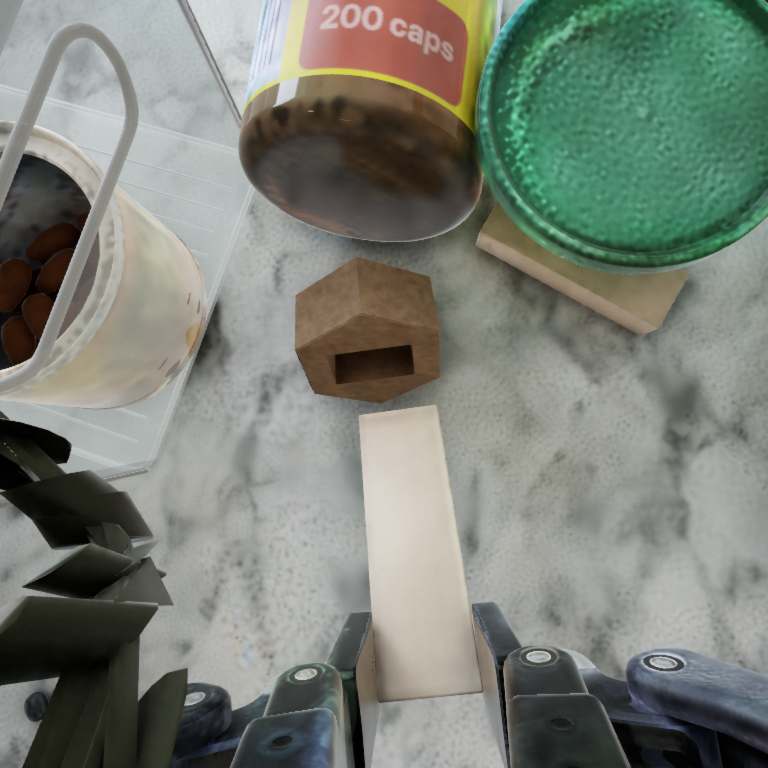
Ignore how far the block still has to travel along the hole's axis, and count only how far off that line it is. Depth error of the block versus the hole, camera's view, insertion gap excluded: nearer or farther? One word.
farther

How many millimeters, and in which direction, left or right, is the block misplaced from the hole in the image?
7 mm, right

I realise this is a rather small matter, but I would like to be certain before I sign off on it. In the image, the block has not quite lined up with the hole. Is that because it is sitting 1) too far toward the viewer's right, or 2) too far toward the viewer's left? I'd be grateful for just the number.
1
